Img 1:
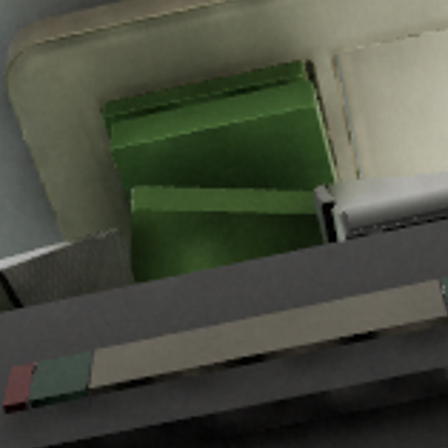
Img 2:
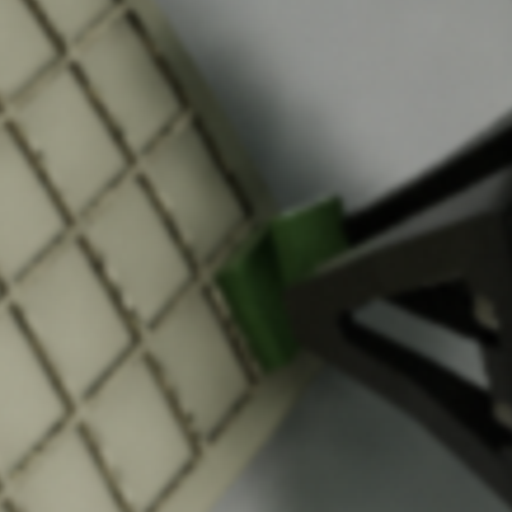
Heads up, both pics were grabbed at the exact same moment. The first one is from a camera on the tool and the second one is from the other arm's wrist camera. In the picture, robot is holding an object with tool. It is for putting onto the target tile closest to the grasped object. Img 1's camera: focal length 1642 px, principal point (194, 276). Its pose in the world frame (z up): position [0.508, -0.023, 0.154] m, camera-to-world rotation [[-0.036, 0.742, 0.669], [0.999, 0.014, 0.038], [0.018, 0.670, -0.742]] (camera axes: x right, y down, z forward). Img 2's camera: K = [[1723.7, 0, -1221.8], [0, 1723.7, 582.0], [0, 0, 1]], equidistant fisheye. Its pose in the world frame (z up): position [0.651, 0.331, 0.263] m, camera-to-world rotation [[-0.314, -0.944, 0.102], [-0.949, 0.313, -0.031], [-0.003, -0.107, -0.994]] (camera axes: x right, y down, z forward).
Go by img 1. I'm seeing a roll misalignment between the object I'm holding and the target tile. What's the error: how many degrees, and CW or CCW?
17° CW
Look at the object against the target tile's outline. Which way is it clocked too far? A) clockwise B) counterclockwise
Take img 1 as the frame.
A
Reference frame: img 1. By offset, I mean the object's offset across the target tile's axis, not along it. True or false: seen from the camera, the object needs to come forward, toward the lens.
True
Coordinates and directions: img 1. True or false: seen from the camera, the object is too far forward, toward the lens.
False
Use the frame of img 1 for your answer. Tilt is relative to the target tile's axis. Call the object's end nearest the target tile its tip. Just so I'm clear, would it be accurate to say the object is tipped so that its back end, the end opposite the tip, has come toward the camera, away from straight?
Yes
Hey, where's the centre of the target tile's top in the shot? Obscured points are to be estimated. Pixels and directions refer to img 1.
(235, 206)
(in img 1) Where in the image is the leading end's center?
(235, 278)
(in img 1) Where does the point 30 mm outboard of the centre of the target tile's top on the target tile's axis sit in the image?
(246, 381)
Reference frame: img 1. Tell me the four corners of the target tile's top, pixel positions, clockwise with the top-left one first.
(107, 148), (316, 103), (356, 260), (163, 299)
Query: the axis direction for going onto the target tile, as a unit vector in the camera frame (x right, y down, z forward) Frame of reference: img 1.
[-0.02, -0.67, 0.74]
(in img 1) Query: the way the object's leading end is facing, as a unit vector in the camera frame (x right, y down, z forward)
[-0.01, -0.54, 0.84]
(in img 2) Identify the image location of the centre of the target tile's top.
(284, 289)
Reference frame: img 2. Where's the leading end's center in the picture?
(310, 264)
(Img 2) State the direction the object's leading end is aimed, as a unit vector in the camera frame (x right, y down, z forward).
[-0.06, -0.04, 1.00]
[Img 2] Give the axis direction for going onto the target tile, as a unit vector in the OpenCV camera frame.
[0.00, 0.11, 0.99]
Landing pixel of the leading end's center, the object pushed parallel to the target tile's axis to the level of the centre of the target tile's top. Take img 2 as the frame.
(280, 275)
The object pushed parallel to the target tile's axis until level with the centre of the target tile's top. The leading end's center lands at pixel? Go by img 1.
(232, 226)
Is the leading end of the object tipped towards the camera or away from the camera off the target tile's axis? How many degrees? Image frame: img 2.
1° towards
